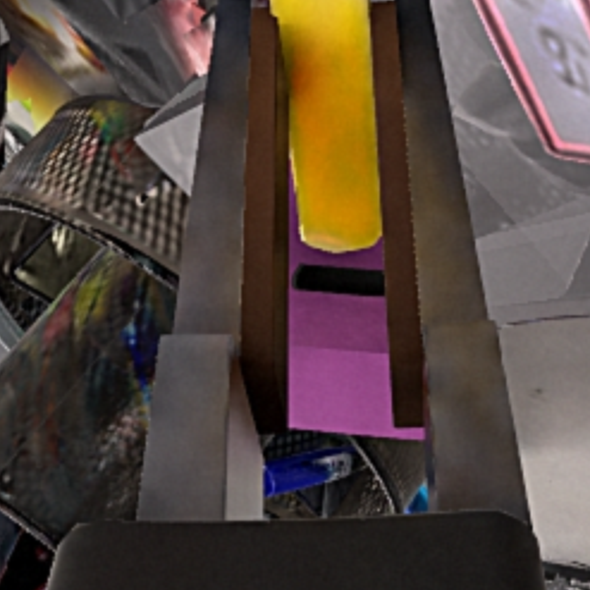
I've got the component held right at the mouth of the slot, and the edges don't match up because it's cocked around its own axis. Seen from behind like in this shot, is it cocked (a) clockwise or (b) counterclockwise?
b
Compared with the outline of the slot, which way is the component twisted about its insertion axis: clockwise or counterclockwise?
It's twisted counterclockwise.
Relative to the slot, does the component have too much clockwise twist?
No.
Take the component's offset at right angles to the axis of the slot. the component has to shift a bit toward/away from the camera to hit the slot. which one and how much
away, 2.3 mm
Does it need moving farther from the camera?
Yes.
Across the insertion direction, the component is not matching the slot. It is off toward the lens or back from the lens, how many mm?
Toward the lens, 2.3 mm.
